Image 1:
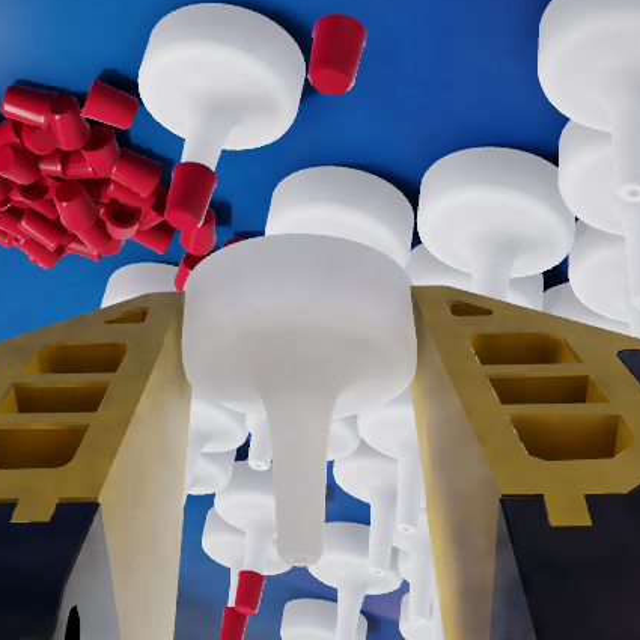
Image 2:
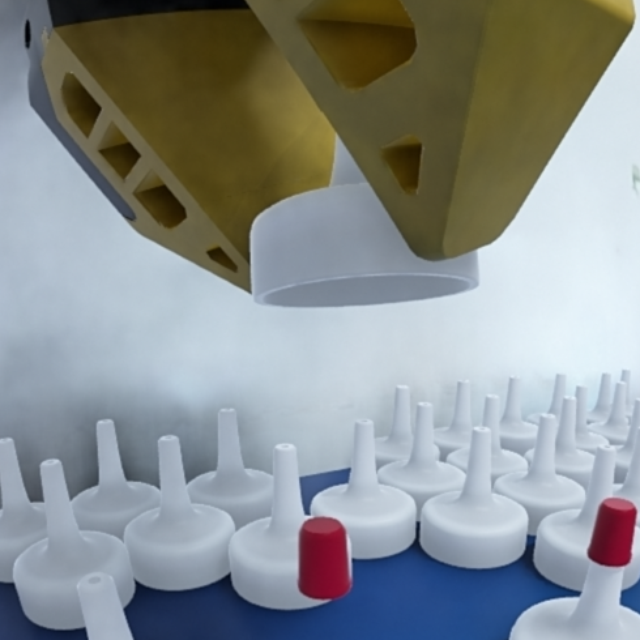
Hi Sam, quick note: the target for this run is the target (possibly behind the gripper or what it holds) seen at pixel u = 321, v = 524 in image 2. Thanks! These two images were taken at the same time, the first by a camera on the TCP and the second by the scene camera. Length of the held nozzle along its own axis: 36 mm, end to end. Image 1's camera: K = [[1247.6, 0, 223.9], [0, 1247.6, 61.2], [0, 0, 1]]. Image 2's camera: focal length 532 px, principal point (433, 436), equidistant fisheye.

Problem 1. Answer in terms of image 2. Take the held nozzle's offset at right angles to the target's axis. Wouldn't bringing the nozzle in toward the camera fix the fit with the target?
Yes

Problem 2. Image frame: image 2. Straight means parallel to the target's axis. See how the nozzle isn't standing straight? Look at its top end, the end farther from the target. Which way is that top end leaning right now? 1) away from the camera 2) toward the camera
1

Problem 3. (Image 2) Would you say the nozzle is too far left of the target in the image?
No

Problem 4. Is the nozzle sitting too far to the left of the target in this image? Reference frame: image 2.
No

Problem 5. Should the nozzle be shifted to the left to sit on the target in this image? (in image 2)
Yes

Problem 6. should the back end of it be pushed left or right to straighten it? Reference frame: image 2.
right

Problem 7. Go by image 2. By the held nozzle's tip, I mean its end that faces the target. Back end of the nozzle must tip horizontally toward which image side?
Right
